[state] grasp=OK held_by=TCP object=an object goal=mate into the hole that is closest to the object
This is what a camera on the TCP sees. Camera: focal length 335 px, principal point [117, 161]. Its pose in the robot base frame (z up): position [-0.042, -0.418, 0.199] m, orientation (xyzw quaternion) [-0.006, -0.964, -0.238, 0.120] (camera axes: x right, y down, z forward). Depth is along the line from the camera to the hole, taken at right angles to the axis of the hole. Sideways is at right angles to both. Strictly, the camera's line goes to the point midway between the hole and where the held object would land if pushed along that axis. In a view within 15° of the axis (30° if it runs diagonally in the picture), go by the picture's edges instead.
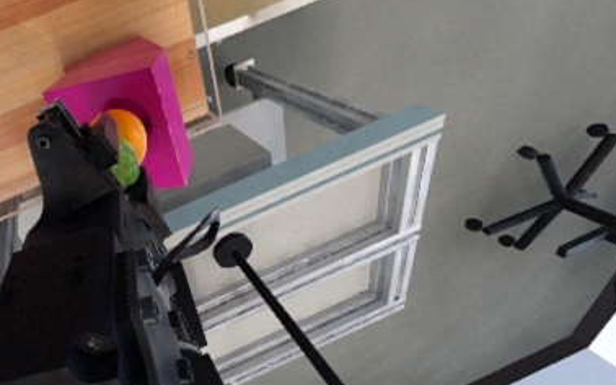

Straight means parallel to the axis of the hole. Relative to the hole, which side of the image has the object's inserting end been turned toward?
Left
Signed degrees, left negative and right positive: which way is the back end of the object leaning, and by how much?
+11°
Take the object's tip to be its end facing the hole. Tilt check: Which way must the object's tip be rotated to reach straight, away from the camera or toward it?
The tip must be rotated 12° toward the camera.
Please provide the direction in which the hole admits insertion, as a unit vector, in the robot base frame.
[-0.50, -0.15, -0.85]
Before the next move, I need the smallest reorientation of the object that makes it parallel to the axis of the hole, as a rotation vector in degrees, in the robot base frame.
[-6, 14, 1]
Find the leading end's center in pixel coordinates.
[117, 135]
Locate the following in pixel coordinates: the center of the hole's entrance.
[124, 124]
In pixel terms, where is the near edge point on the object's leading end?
[130, 111]
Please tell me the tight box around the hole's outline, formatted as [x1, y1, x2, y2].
[97, 97, 152, 148]
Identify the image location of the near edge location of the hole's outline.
[137, 102]
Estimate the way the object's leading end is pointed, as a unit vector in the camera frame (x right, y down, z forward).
[0.05, -0.50, 0.86]
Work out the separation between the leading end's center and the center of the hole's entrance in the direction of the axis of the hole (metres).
0.0150
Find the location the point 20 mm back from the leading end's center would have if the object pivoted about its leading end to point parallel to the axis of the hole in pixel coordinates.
[107, 152]
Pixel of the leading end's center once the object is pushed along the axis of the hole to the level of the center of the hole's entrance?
[123, 124]
